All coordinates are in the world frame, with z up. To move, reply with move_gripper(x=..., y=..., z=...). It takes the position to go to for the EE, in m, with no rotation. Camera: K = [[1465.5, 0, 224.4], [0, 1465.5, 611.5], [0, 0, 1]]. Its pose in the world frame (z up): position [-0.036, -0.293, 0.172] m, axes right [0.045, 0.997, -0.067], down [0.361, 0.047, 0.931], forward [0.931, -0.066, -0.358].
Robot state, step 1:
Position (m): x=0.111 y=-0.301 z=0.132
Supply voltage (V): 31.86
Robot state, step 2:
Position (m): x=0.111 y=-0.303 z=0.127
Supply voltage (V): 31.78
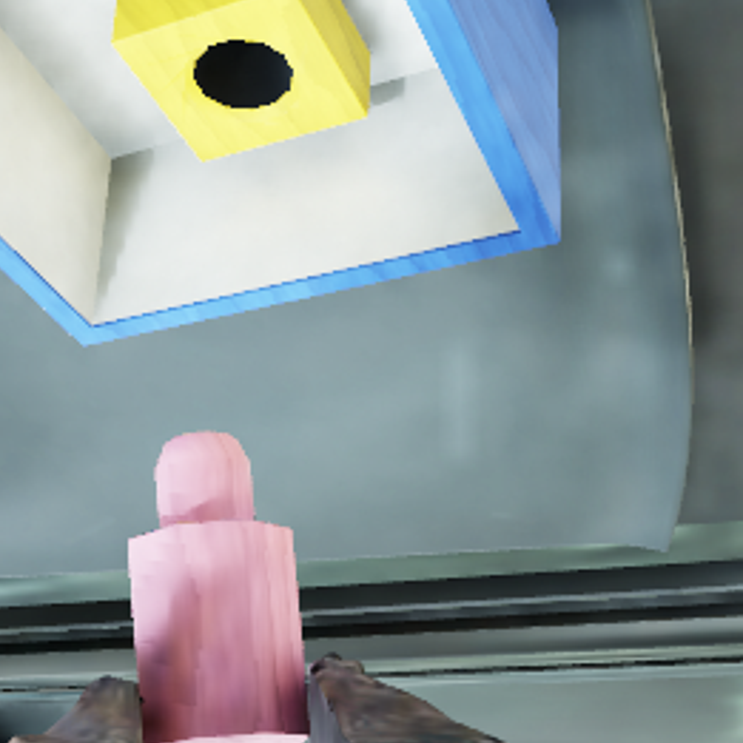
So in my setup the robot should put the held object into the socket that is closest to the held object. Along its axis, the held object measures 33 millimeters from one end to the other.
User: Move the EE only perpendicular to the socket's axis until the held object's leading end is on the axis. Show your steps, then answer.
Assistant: Now at x=0.111 y=-0.303 z=0.127
Move by x=-0.008 y=0.002 z=0.000
x: 0.111 - 0.008 = 0.103
y: -0.303 + 0.002 = -0.301
z: 0.127 + 0.000 = 0.127
=> move_gripper(x=0.103, y=-0.301, z=0.127)

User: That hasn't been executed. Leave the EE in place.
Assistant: move_gripper(x=0.111, y=-0.303, z=0.127)

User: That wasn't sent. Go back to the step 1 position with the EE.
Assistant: move_gripper(x=0.111, y=-0.301, z=0.132)
